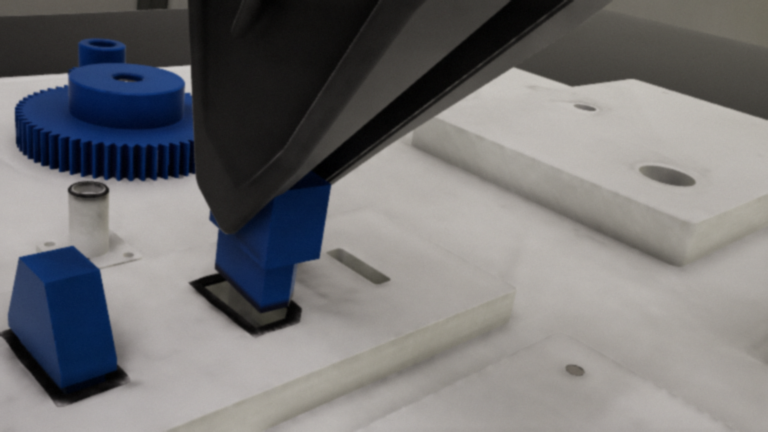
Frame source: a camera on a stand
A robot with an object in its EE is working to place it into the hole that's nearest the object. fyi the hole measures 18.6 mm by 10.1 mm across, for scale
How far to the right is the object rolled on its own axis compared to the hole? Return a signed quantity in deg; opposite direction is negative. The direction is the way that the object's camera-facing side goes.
-5
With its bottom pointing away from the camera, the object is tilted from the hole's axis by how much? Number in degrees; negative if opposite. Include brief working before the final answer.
If it were straight, the object would be seen about 61° from end-on
It's seen about 60° from end-on
Its tail end leans 61 - 60 = 1° nearer to the camera, so its bottom points further from the camera
Answer: 1
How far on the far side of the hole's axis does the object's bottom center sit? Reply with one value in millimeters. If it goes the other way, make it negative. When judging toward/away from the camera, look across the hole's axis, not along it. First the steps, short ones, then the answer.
Bottom at (257, 285), hole at (249, 298)
Gap along the axis ≈ 4.1 mm
Pushed straight in, it lands at (255, 304)
Its miss has a component of 4.8 px nearer to the camera
Scale that way ≈ 2.63 px/mm
Offset = 4.8 / 2.63 = 1.8 mm
Answer: -1.8
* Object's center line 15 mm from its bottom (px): (266, 215)
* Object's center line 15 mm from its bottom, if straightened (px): (263, 214)
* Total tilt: 2°
